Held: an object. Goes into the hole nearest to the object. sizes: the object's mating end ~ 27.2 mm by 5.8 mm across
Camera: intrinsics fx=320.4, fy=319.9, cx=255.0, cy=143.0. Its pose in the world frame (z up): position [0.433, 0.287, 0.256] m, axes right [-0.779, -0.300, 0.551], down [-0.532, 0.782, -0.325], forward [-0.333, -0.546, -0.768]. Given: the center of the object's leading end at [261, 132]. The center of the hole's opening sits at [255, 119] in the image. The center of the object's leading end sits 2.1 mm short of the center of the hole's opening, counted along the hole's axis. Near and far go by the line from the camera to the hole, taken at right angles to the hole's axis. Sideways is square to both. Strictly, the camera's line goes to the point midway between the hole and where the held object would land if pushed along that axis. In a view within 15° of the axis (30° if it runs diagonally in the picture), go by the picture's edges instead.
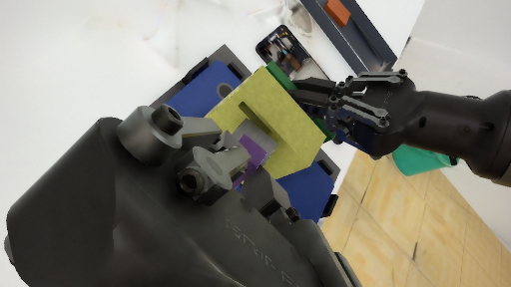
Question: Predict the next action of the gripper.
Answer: Tilt the object's rear end 2.1° farther from the camera, pivoting on its leading end. Roll it 11.0° clockwise, as seen from its rear end. Move the object 8.1 mm left and 4.2 mm closer to the camera. Then push it straight in.

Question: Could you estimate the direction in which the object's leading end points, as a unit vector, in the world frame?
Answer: [-0.25, -0.97, -0.04]

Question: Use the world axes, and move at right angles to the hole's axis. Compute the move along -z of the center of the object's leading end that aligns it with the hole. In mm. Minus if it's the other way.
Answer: -2.4

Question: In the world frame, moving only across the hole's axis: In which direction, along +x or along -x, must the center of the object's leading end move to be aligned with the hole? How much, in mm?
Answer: +x, 8.5 mm

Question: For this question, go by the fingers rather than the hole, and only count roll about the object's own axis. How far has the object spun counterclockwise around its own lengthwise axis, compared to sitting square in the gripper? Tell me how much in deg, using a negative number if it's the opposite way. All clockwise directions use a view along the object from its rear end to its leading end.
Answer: 11.8

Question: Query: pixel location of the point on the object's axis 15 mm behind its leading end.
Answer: [250, 146]

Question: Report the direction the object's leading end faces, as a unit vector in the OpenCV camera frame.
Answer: [0.47, -0.61, 0.64]

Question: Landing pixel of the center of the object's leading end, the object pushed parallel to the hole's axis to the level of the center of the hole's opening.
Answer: [262, 130]

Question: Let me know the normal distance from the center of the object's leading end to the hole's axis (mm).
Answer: 9.1 mm
